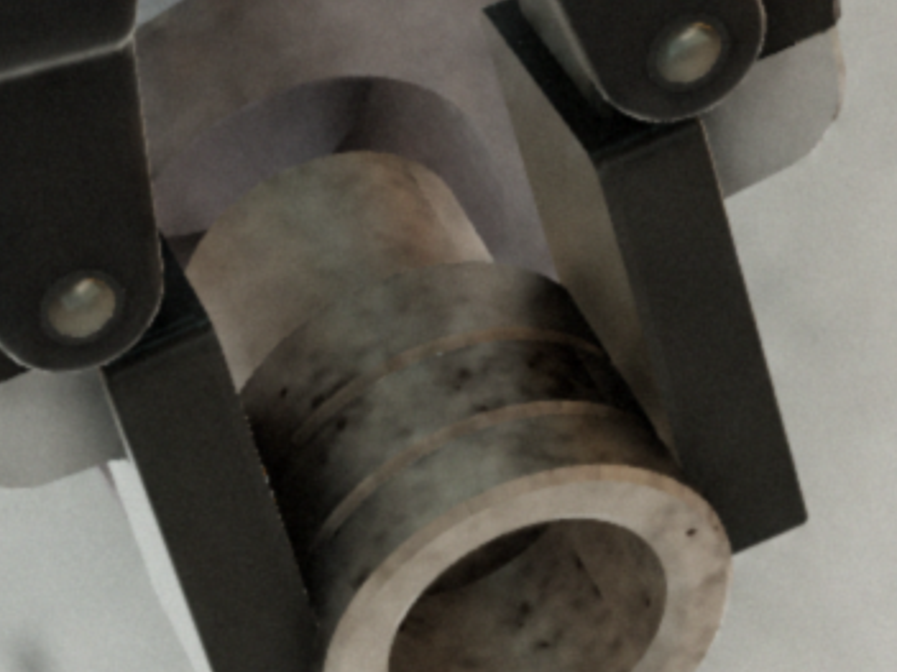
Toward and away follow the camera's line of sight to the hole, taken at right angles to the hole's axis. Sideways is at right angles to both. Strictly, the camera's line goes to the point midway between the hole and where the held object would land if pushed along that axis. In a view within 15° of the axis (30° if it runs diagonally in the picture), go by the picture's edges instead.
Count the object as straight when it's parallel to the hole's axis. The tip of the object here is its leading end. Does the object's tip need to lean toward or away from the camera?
It needs to lean away from the camera.
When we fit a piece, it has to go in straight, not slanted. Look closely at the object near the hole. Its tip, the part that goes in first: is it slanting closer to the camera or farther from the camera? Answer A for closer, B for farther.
A
